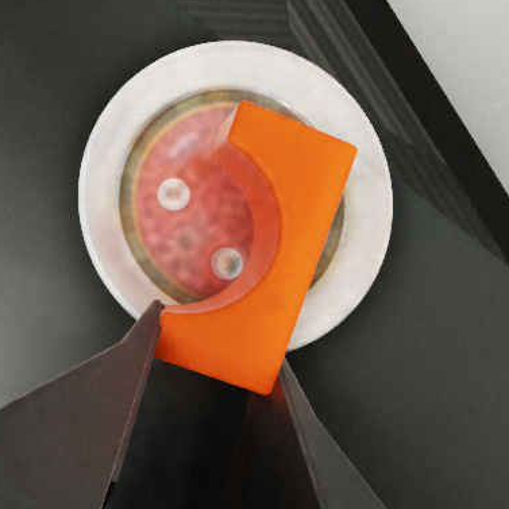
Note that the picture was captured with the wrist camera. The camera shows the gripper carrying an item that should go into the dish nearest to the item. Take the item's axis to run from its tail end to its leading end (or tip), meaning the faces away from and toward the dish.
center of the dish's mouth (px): [242, 198]
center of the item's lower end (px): [233, 250]
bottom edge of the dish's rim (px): [242, 353]
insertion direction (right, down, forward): [-0.17, 0.05, 0.98]
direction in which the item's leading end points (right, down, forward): [-0.16, -0.02, 0.99]
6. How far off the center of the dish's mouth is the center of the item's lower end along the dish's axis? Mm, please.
Can't tell exactly when looking along the axis: about 0 to 7 mm. A look from the side would settle it.
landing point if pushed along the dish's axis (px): [231, 251]
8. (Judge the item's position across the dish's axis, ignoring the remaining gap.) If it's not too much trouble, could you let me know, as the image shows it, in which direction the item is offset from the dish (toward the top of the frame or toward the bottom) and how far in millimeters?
Toward the bottom of the frame, 14.2 mm
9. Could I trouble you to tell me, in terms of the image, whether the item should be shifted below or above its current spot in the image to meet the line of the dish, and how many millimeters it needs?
Above, 14.2 mm
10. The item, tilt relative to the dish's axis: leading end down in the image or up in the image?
up
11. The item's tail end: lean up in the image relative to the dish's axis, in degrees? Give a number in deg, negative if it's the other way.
-4
